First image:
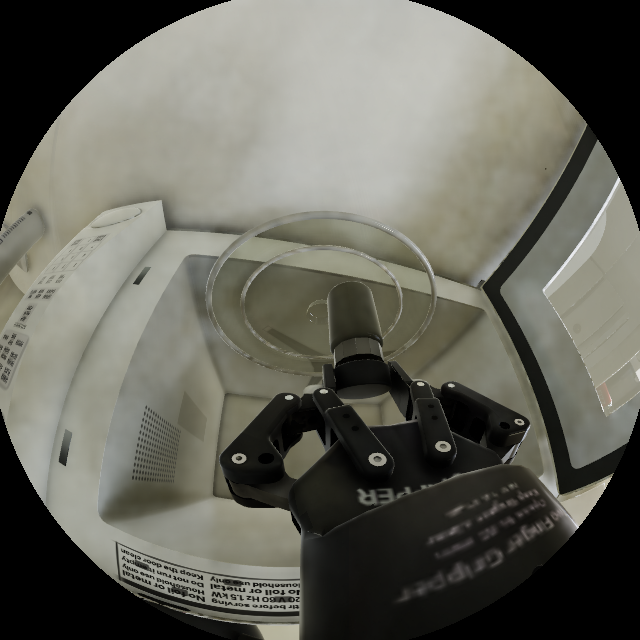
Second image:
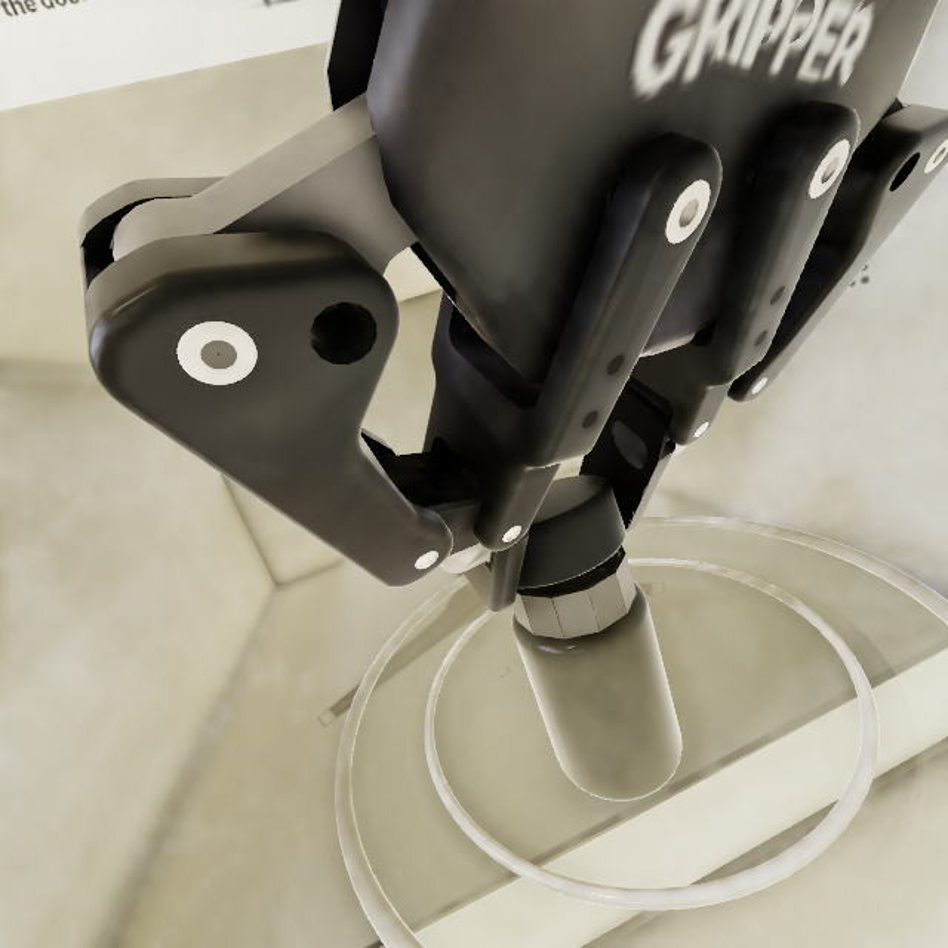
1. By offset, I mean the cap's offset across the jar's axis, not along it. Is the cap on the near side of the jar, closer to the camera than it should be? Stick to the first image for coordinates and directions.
No
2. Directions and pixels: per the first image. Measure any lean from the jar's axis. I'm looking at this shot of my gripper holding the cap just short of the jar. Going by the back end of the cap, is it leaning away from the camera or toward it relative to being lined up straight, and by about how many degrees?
Away from the camera, 6°
